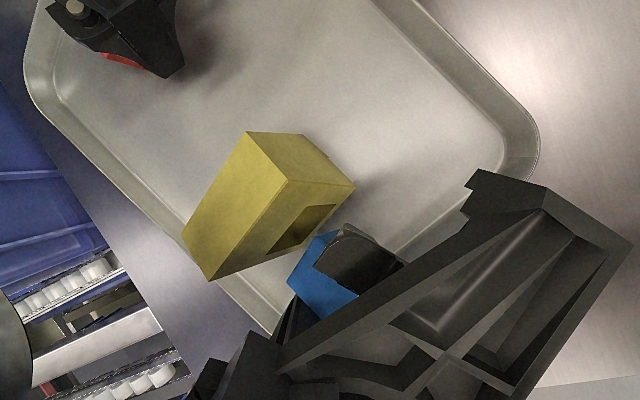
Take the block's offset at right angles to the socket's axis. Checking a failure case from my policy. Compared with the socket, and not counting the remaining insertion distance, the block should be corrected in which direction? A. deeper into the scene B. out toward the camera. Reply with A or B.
B
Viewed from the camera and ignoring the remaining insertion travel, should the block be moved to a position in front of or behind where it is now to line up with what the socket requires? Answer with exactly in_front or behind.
in_front
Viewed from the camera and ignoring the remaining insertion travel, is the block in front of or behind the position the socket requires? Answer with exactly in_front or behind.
behind
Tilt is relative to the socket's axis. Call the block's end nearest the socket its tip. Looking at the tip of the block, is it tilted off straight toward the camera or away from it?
Away
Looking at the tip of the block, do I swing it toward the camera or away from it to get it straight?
Toward
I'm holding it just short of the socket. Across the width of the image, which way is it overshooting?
To the left.
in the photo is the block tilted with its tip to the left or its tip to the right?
left
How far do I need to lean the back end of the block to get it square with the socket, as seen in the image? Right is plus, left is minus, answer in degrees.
-8°
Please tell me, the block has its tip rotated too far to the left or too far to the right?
Too far to the left.
